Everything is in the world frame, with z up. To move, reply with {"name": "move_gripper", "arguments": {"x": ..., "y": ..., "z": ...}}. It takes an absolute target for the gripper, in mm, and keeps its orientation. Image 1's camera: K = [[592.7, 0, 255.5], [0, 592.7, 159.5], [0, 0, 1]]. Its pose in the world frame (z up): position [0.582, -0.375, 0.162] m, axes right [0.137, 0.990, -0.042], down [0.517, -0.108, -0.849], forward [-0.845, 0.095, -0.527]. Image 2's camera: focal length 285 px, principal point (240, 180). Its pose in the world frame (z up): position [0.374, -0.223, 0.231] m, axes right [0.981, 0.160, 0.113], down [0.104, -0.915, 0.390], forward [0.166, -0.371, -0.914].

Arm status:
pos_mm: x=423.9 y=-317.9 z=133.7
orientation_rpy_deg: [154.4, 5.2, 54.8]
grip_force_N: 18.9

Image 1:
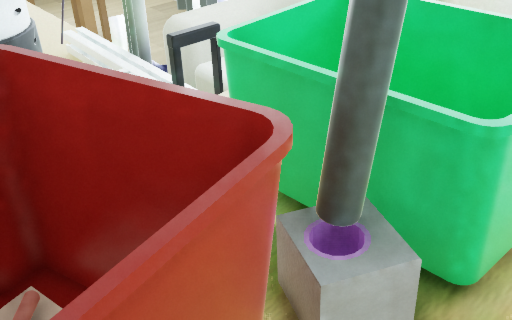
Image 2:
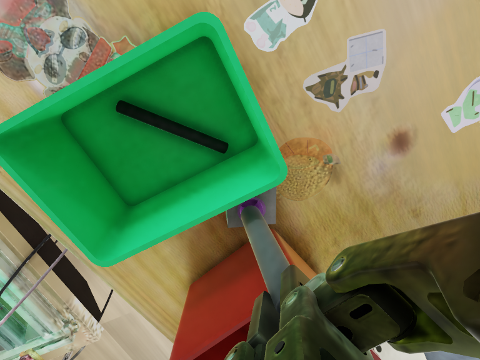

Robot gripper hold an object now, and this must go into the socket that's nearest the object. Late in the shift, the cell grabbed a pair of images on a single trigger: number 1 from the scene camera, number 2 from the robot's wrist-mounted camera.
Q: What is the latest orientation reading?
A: [154.4, 5.2, 54.8]
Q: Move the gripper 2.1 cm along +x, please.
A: {"name": "move_gripper", "arguments": {"x": 444.9, "y": -317.9, "z": 133.7}}
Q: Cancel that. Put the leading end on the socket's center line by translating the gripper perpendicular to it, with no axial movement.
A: {"name": "move_gripper", "arguments": {"x": 426.4, "y": -318.5, "z": 133.7}}
